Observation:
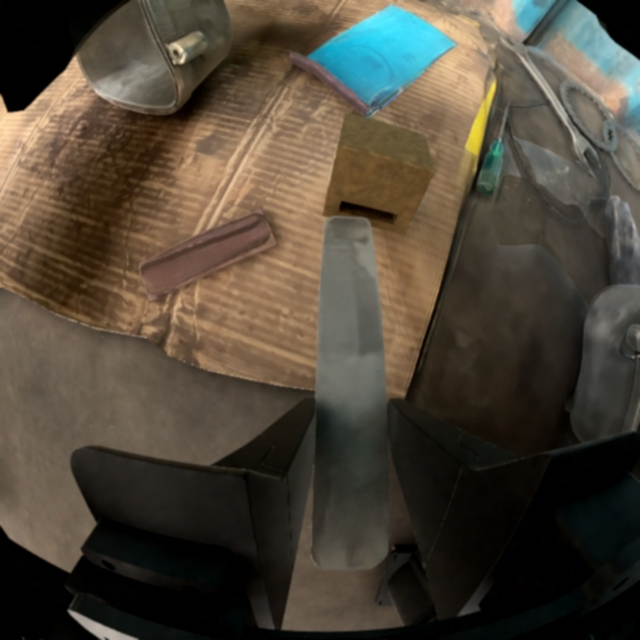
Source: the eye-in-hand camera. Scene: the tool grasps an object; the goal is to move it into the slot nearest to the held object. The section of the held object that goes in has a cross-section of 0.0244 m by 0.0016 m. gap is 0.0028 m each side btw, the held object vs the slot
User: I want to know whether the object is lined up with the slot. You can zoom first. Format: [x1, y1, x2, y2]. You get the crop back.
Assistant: [260, 150, 490, 380]
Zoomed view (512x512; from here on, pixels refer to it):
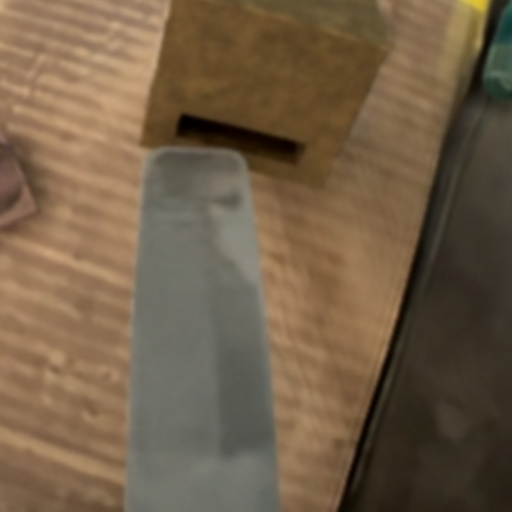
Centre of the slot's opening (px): x=240, y=139
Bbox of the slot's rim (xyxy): [173, 112, 308, 166]
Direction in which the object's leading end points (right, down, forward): [0.03, -0.88, 0.47]
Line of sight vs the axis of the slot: 38°
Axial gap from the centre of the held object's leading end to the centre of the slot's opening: 4.0 mm
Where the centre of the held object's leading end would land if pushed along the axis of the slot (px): x=197, y=139

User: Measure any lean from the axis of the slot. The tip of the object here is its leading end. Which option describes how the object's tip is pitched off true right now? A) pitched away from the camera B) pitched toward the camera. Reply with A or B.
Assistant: B

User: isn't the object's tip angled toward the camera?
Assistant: yes

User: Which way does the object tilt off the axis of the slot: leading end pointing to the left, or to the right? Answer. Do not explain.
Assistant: Left

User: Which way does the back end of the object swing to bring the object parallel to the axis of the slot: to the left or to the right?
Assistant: Left

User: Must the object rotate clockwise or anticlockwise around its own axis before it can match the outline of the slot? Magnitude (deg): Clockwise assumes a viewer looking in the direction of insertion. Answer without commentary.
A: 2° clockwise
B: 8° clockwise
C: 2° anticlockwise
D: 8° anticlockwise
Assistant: B

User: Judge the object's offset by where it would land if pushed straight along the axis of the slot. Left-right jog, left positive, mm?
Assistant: -9.8 mm

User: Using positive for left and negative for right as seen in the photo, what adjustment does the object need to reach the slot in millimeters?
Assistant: -9.8 mm
